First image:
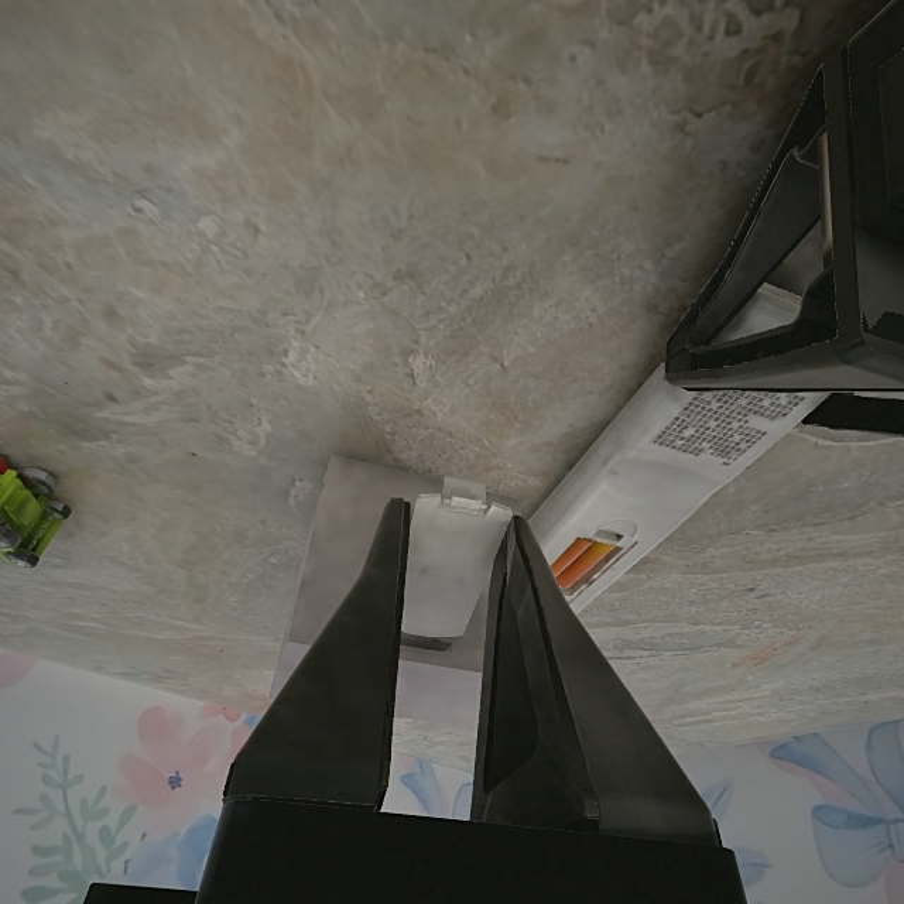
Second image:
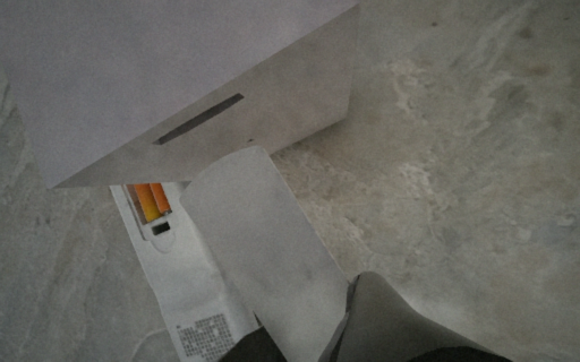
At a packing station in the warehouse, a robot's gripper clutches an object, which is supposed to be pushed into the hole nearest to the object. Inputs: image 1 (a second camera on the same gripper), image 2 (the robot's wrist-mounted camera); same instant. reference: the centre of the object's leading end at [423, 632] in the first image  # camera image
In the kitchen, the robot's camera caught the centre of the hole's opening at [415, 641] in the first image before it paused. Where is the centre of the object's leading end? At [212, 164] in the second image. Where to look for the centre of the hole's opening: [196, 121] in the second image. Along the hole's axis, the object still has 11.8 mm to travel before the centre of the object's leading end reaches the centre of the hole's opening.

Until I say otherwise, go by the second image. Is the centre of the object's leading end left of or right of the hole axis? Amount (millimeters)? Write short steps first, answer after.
Leading end at [212, 164], hole at [196, 121]
Gap along the axis ≈ 11.8 mm
Pushed straight in, it lands at [193, 118]
Its miss has a component of 1.8 px left
Scale that way ≈ 4.4 px/mm
Offset = 1.8 / 4.4 = 0.4 mm
Answer: Left, 0.4 mm
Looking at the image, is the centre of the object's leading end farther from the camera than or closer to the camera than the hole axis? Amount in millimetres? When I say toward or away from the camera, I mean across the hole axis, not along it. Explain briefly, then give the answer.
The second image: leading end at [212, 164], hole at [196, 121]
The first image: leading end at [423, 632], hole at [415, 641]
Let g be the gap along the axis, d the offset away from the second image's camera, and s the offset to the right in the second image
s ≈ -0.4 mm
In the second image it looks 9.9 mm out along the axis: 0.9 g + 0.43 d = 9.9
In the first image it looks 3.7 mm out along the axis: 0.44 g + 0.9 d - 0.04 s = 3.7
Solving: g = 11.8 mm, d = -1.7 mm
Answer: Closer, 1.7 mm
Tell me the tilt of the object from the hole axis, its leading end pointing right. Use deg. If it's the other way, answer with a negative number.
-11
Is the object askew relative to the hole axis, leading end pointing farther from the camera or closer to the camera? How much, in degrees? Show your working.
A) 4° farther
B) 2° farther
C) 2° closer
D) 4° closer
If it were straight, the object would be seen about 75° from end-on
It's seen about 79° from end-on
Its tail end leans 79 - 75 = 4° farther from the camera, so its leading end points closer to the camera
Answer: D
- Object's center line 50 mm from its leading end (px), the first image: [456, 530]
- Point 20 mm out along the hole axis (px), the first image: [433, 618]
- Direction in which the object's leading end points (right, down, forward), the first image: [-0.20, 0.74, 0.64]
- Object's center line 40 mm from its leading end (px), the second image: [303, 303]
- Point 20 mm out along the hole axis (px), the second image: [227, 197]
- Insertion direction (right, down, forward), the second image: [-0.39, -0.92, 0.06]
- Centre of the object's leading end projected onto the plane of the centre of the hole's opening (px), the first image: [413, 645]
